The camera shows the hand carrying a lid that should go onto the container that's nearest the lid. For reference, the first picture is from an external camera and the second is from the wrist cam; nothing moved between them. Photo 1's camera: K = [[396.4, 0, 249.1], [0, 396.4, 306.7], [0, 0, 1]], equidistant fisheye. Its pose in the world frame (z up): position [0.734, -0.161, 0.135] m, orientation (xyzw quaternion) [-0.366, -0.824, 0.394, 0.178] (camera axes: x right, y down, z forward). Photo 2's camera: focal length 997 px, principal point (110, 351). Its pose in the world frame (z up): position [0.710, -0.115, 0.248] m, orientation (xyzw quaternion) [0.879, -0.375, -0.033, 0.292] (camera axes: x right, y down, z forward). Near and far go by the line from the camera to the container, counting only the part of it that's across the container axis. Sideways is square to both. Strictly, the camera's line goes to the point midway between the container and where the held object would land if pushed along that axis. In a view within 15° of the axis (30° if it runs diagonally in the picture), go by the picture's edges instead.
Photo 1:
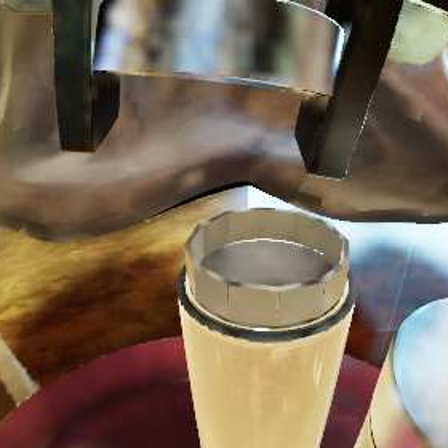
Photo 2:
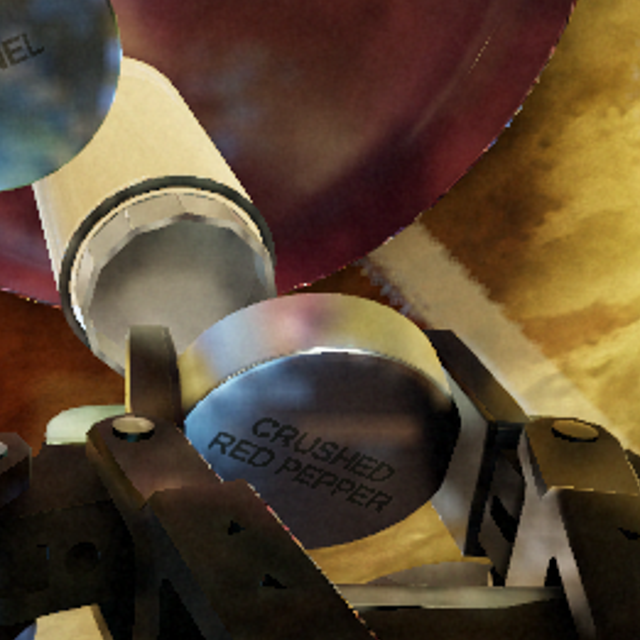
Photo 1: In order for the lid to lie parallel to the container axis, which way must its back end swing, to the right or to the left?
left

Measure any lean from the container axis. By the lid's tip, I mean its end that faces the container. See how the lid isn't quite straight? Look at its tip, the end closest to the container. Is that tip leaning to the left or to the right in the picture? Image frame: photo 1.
Left

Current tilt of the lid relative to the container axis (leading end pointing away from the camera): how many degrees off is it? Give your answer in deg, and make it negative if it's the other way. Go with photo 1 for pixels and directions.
-8

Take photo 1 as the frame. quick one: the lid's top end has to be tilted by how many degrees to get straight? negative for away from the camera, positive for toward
+8°

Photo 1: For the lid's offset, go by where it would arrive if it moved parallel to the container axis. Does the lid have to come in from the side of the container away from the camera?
No

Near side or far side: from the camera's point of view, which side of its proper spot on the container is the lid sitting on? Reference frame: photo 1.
Near side

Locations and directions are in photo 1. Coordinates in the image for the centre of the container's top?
(268, 241)

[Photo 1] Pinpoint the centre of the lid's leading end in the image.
(213, 79)

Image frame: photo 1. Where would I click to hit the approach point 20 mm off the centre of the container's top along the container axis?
(271, 155)

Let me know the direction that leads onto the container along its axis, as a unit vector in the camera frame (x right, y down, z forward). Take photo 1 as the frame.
[0.00, 0.78, 0.63]

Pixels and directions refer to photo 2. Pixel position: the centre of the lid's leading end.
(300, 402)

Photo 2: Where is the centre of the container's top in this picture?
(179, 304)

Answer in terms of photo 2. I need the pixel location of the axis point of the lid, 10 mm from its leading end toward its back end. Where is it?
(310, 447)

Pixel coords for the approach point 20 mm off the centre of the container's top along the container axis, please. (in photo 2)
(205, 363)

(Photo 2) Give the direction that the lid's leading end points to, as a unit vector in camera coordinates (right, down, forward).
[-0.01, -0.65, 0.76]

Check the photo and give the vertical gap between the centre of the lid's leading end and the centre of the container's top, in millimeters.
36.1 mm

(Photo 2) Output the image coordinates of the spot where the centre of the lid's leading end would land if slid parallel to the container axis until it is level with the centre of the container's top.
(238, 290)

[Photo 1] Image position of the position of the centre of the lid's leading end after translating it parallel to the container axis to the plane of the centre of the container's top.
(218, 247)

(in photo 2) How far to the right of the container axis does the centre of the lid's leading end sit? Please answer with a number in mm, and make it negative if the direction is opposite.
+11.0

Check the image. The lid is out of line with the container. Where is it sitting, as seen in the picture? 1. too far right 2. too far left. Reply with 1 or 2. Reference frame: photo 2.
1
